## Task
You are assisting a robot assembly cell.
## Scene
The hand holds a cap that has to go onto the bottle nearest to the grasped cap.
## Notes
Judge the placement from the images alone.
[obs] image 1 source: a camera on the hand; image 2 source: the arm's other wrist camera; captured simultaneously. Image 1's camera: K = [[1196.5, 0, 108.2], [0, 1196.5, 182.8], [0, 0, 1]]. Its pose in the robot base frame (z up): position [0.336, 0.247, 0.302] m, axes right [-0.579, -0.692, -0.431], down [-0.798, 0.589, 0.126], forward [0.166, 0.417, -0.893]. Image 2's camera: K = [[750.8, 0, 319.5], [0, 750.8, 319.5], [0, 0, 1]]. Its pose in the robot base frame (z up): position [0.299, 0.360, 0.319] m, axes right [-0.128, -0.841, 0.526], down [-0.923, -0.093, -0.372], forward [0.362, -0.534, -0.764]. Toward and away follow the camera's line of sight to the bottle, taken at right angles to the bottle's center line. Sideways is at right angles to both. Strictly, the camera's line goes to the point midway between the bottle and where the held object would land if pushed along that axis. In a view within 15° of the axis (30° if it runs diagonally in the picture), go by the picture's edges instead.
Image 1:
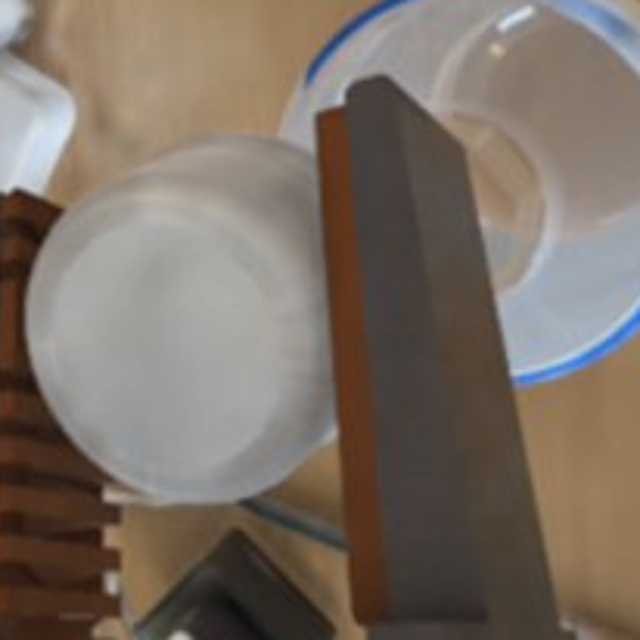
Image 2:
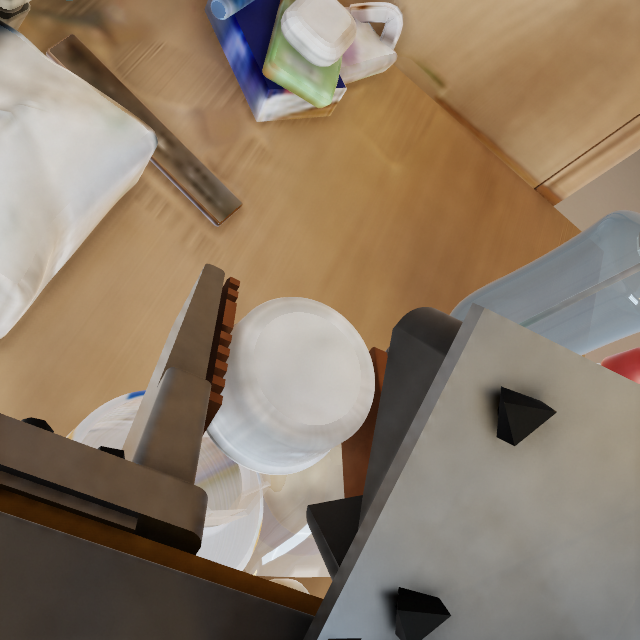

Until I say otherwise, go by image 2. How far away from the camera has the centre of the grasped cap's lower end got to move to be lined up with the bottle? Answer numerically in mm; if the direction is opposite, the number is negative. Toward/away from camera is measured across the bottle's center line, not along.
4.2
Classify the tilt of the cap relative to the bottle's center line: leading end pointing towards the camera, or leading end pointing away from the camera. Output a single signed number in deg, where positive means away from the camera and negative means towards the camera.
5
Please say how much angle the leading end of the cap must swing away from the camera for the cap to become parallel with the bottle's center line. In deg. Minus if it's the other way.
-5
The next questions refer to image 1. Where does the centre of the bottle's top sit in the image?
[421, 228]
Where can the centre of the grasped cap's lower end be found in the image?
[245, 292]
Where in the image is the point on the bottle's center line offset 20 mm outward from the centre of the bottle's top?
[382, 260]
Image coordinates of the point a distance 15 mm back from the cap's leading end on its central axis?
[172, 340]
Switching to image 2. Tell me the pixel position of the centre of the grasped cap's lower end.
[270, 396]
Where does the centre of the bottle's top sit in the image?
[225, 465]
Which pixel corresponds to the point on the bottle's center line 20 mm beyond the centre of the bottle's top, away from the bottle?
[266, 444]
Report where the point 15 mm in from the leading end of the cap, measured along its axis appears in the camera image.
[304, 370]
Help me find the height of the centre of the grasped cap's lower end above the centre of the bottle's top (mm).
36.6 mm
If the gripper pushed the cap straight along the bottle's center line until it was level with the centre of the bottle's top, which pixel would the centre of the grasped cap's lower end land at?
[194, 443]
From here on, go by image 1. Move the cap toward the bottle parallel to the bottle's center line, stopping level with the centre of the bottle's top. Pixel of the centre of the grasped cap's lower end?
[345, 228]
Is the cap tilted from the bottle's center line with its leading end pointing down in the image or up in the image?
Up
